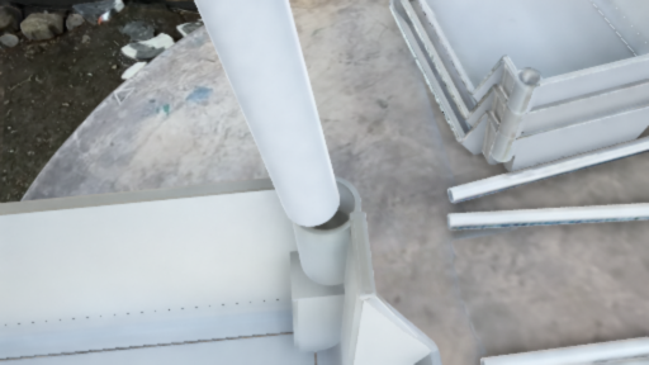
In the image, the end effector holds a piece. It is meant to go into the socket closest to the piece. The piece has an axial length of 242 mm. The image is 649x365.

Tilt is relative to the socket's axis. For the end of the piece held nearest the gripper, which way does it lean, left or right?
left

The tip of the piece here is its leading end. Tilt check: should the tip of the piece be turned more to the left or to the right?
left
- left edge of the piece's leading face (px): [284, 206]
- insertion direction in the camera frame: [0.06, 0.56, 0.83]
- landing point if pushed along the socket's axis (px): [312, 206]
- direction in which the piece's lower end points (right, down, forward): [0.15, 0.53, 0.83]
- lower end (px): [312, 202]
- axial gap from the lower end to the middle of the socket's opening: 2 mm
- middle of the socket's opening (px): [325, 203]
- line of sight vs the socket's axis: 32°
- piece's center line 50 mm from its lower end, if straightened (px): [291, 55]

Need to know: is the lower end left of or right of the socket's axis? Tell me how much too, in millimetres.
left, 3 mm

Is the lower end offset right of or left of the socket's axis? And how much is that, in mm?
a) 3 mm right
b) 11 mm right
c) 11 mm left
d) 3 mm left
d
